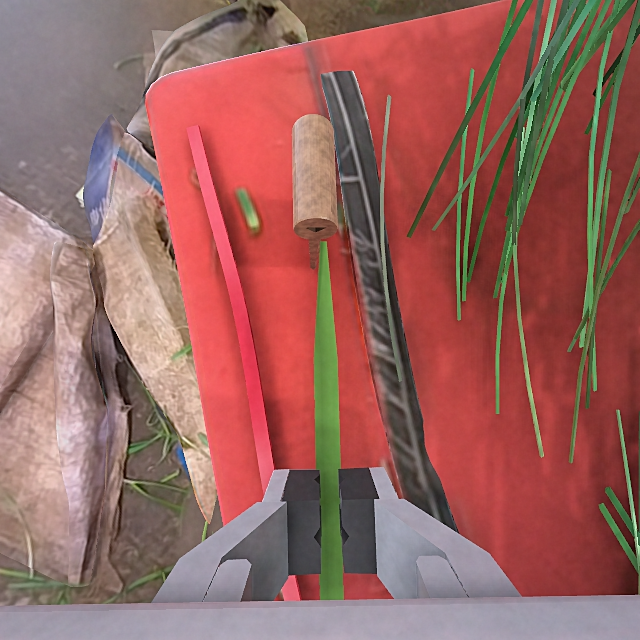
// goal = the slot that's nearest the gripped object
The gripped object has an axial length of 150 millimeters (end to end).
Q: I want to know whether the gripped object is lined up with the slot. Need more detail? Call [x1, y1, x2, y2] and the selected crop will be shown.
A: [240, 180, 360, 300]
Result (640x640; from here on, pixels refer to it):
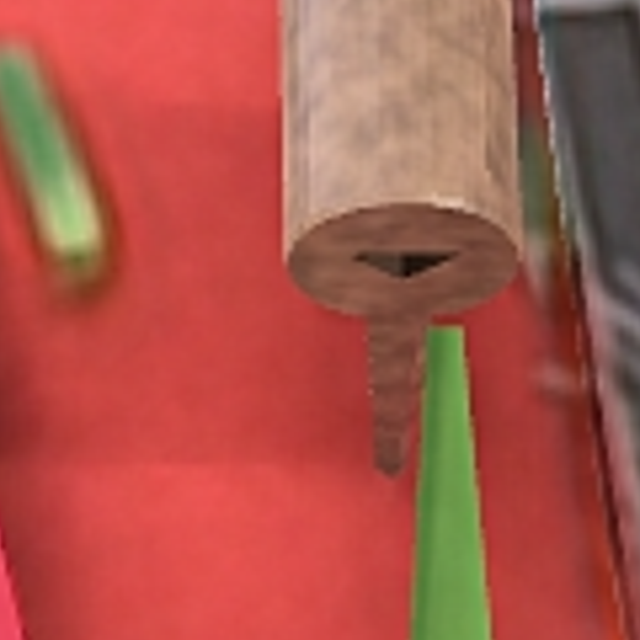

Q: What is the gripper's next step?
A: Swing the gripped object's rear end 5.0 degrees toward the viewer, pivoting on its leading end. Move the gripped object 2.4 mm to the left and 4.0 mm away from the viewer. Then slide it straight in.

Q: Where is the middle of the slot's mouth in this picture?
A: [403, 266]

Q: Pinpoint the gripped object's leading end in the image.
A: [443, 328]

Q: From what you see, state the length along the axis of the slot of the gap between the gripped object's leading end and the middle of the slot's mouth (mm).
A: 6.2

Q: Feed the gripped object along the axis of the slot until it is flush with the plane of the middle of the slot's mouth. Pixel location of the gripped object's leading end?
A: [440, 233]

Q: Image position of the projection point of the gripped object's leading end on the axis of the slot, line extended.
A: [406, 358]

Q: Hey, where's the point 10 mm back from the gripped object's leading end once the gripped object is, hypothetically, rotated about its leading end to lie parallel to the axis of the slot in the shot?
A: [449, 488]

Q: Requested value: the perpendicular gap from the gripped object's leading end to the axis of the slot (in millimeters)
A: 4.6
